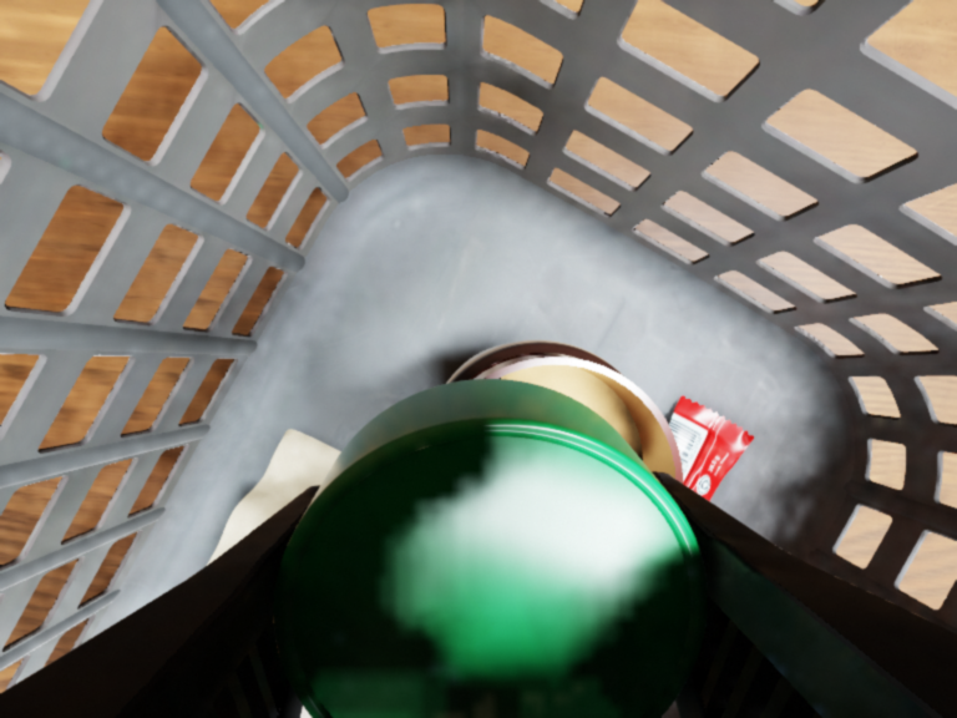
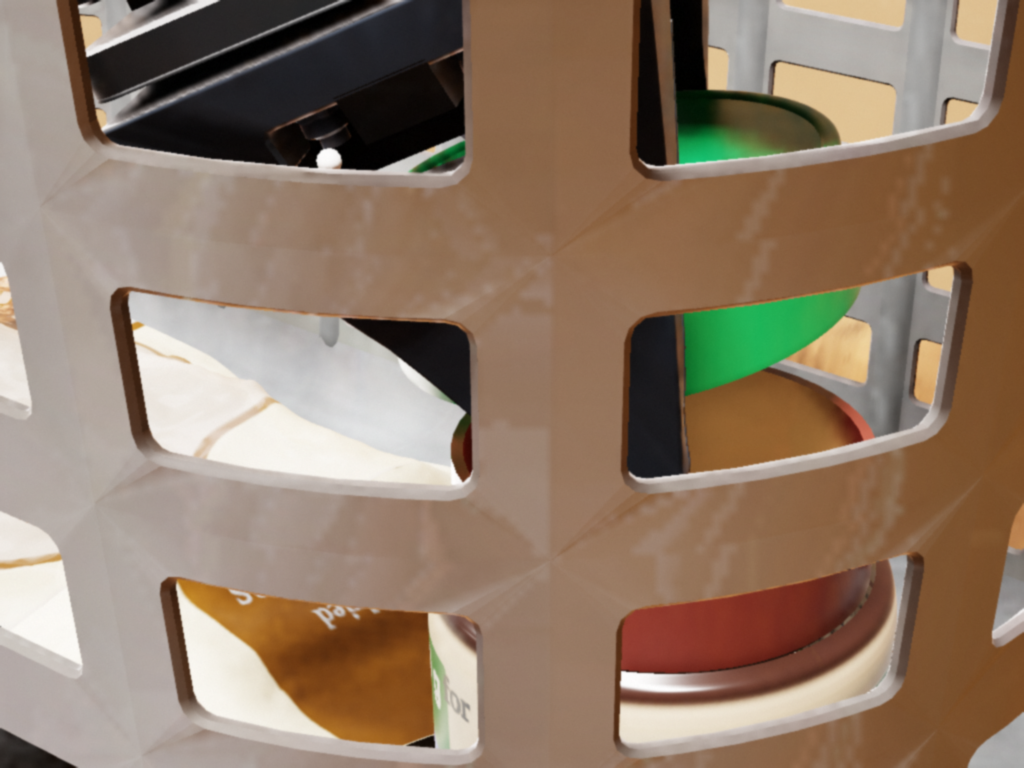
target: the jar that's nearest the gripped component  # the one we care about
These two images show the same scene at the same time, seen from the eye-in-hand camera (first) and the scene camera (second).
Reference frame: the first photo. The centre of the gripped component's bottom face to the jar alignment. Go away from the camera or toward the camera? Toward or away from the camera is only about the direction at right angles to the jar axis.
Toward
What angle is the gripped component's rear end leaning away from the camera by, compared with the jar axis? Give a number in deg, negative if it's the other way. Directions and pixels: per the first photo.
9.9
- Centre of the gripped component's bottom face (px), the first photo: (487, 543)
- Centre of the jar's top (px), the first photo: (554, 486)
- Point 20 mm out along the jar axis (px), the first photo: (575, 521)
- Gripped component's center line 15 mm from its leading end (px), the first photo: (491, 600)
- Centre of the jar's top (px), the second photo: (663, 443)
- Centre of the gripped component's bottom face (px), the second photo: (627, 305)
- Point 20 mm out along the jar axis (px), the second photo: (664, 311)
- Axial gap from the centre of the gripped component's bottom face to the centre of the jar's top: 13.5 mm
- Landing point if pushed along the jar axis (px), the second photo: (626, 390)
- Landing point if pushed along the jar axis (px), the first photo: (484, 517)
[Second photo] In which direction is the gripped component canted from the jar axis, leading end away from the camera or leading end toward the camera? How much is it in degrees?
0.4° toward
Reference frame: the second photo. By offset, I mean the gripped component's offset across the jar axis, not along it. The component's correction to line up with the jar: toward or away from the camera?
Toward
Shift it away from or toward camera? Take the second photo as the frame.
Toward
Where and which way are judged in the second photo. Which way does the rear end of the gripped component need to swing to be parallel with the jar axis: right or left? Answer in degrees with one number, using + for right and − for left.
10.2
